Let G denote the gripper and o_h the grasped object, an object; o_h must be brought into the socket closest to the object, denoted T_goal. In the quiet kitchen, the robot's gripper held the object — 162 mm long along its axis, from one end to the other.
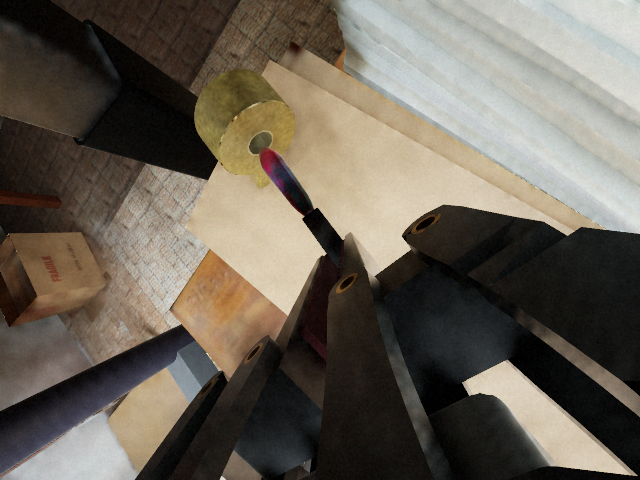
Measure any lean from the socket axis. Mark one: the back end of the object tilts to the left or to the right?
left
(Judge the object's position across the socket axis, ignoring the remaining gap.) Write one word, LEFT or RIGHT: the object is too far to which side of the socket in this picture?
LEFT
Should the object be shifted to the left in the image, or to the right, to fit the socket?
It should be shifted to the right.
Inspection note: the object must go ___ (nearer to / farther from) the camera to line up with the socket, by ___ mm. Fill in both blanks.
Farther from, 2.7 mm
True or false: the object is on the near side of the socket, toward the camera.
True
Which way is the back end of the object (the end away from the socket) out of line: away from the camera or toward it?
Toward it
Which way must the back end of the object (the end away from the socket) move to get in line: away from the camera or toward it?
Away from the camera
